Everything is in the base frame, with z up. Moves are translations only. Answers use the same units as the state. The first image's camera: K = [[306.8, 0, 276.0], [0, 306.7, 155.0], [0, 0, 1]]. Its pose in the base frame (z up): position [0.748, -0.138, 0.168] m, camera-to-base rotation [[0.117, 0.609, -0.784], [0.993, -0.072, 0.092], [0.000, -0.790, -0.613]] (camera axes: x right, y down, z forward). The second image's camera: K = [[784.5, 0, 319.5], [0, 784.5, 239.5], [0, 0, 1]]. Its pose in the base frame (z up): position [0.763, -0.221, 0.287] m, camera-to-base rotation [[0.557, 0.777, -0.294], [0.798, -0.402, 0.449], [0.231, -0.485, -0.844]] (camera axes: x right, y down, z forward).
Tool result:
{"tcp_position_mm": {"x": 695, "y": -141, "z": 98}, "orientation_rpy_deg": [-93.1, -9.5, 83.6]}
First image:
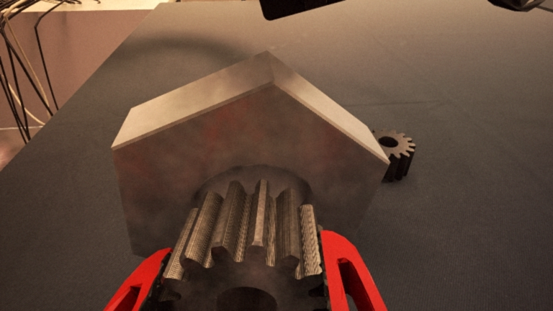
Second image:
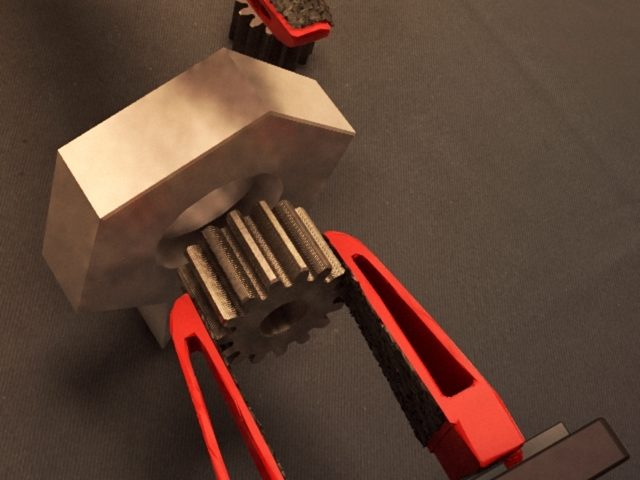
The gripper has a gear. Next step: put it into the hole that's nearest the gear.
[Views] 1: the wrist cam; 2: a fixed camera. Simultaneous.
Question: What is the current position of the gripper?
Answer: {"x": 695, "y": -141, "z": 98}
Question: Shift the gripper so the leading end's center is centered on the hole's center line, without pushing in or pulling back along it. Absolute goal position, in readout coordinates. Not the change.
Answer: {"x": 695, "y": -141, "z": 94}
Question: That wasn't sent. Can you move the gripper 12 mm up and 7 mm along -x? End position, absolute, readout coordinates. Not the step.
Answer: {"x": 688, "y": -141, "z": 110}
